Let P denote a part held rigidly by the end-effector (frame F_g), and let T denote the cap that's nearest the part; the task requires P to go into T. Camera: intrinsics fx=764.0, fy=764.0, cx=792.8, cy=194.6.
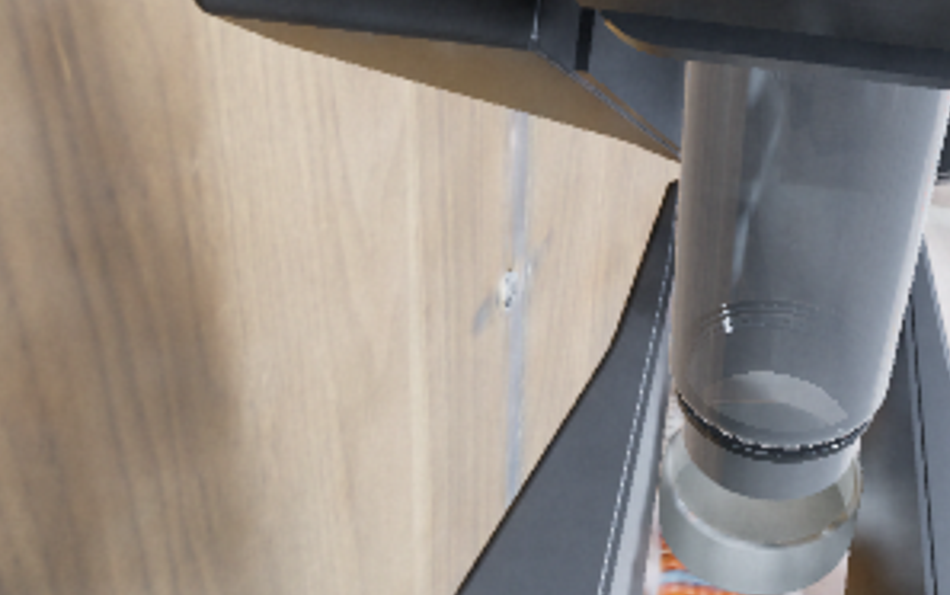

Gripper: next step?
Swing the part's back end 3° to the far side, pivoting on its leading end. Move the part 2 mm to the near side. Then guide it straight in.
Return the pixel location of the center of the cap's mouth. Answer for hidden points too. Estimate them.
x=763, y=464
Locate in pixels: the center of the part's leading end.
x=769, y=429
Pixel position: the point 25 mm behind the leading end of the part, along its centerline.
x=786, y=314
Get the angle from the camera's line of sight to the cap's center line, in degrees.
46
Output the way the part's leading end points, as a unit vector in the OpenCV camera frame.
[-0.12, 0.88, 0.46]
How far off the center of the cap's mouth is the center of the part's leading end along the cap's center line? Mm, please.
6 mm
